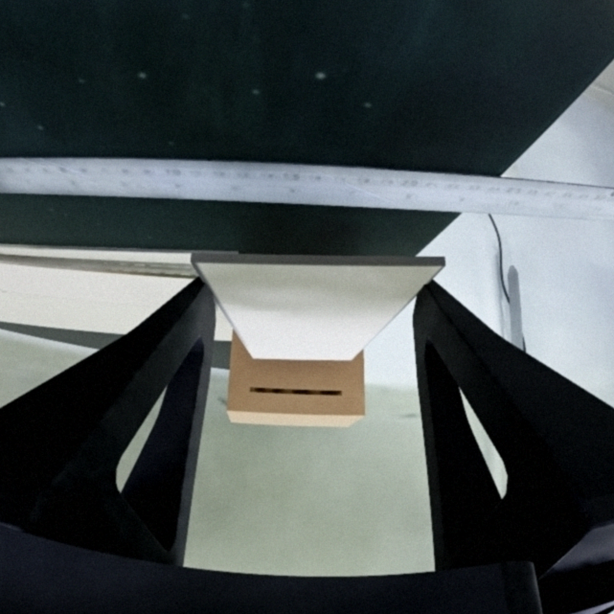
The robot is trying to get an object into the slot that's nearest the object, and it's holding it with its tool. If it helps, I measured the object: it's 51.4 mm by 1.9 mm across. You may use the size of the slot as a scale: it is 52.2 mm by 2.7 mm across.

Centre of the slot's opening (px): (296, 391)
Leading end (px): (302, 358)
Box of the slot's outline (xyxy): [249, 387, 341, 395]
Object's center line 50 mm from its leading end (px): (304, 344)
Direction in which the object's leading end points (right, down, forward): [0.00, 0.39, 0.92]

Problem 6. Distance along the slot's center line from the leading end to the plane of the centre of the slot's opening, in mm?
Unclear when looking along the axis: about 15 to 43 mm. A side view would help.
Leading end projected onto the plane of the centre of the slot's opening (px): (298, 369)

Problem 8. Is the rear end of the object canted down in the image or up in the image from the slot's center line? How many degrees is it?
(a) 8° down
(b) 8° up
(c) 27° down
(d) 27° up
a

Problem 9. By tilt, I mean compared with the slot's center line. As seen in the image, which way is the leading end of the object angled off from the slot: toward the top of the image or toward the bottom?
top

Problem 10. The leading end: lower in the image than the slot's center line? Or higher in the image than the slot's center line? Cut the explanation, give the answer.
Higher

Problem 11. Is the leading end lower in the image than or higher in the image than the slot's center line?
Higher

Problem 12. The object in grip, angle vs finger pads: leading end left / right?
Left

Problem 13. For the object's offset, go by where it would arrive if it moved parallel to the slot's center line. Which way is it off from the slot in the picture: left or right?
Right

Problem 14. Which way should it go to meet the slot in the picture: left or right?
Left

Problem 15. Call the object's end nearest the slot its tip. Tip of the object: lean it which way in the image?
Left
